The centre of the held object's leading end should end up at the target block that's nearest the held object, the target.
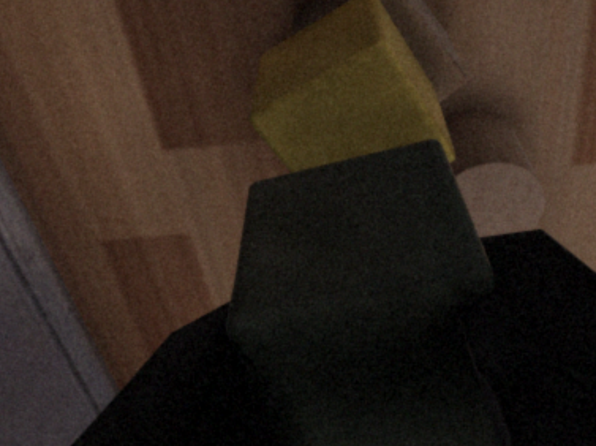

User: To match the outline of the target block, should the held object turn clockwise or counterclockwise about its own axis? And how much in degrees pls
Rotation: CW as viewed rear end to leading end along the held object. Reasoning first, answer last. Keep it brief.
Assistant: Across its leading end, its midline runs from [274, 262] to [456, 223]
Matched to the target block, that would run from [287, 284] to [446, 198]
So it's rolled about 19° clockwise
=> 19° counterclockwise

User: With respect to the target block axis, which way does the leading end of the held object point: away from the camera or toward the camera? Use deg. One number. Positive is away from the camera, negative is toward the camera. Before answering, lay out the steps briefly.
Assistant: Leading end at [364, 242]
20 mm back along its center line: [375, 343]
If it were straight, that would be at [374, 353]
The difference has a component of 9.8 px toward the camera
At about 5.76 px/mm, that's 9.8 / 5.76 = 1.7 mm
Its rear end leans asin(1.7 / 20) = 5° that way, so its leading end points away from the camera
=> 5

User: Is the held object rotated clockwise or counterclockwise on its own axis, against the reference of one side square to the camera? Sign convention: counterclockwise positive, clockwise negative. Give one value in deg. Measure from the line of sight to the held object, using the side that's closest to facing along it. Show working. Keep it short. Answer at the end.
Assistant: Across its leading end, its midline runs from [274, 262] to [456, 223]
Square to the camera, that would run from [272, 253] to [457, 232]
So it's rolled about 7° counterclockwise
=> 7

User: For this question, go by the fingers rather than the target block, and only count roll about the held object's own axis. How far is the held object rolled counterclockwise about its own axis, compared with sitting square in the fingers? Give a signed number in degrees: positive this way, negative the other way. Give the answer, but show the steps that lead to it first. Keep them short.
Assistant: Across its leading end, its midline runs from [274, 262] to [456, 223]
Square in the fingers, that would run from [277, 269] to [454, 215]
So it's rolled about 6° clockwise
=> -6

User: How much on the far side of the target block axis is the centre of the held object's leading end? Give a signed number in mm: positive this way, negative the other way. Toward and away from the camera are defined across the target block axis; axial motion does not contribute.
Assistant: 0.1

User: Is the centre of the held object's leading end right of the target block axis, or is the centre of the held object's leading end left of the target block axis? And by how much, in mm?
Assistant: 0.0 mm
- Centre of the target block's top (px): [355, 141]
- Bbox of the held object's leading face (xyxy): [244, 135, 469, 332]
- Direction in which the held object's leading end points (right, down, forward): [-0.04, -0.50, 0.86]
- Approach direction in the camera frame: [-0.03, -0.57, 0.82]
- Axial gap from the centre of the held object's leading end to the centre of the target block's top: 28.0 mm
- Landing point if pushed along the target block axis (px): [355, 142]
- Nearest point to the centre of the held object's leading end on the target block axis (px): [364, 242]
